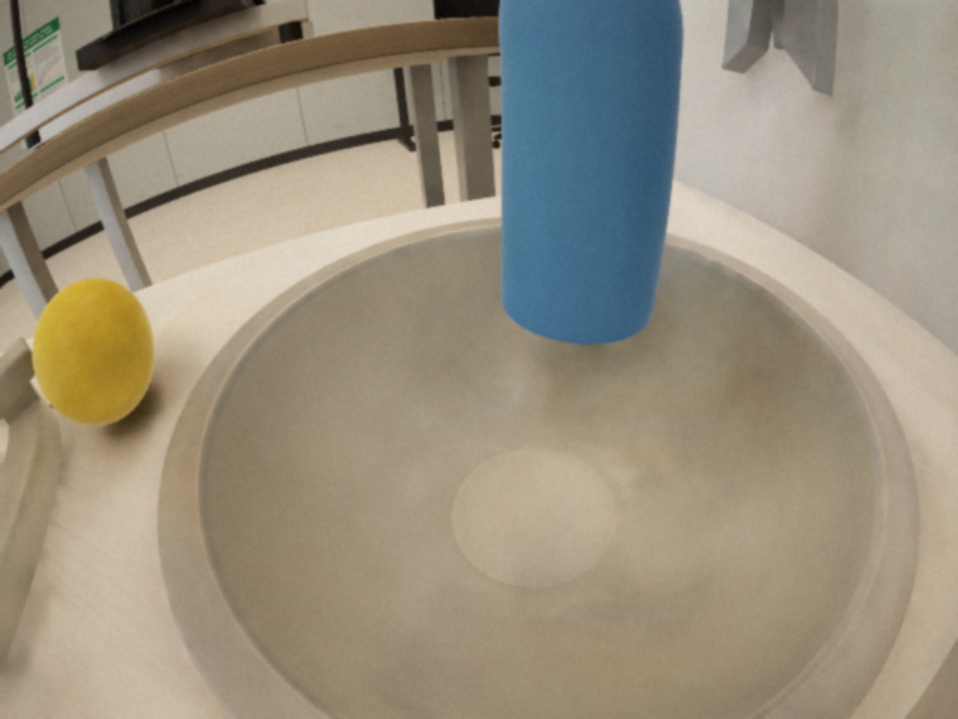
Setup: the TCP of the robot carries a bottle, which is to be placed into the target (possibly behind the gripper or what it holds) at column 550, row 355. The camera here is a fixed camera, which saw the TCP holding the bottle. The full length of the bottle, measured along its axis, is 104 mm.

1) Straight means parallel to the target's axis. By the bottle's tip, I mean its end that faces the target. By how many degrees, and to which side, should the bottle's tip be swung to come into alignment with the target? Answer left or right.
1.5 degrees, right

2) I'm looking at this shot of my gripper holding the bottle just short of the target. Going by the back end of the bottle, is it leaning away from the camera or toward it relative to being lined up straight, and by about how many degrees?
Away from the camera, 3.6°

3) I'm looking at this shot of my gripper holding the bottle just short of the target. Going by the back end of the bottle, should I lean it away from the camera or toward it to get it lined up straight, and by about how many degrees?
Toward the camera, 3.6°

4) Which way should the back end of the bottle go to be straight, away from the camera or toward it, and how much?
Toward the camera, 3.6 degrees.

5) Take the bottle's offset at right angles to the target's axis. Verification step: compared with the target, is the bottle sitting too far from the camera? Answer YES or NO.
YES

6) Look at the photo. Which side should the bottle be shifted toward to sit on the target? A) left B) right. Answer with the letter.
A

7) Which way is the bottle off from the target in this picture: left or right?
right

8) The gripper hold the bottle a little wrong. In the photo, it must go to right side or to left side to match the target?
Left side
